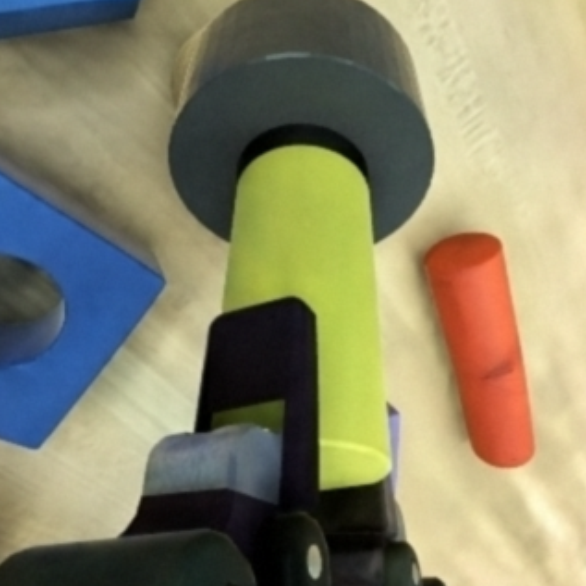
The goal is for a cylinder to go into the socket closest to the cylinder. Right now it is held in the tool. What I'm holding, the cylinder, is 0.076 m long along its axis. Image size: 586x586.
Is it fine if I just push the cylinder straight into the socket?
Yes. It's lined up and straight, so slide it straight in.
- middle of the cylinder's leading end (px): [303, 198]
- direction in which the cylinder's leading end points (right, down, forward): [-0.01, -0.83, 0.55]
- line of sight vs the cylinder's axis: 45.2°
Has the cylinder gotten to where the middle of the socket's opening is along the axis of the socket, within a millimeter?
no
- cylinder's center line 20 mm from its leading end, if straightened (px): [303, 252]
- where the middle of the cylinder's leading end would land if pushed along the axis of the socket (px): [303, 181]
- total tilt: 0.9°
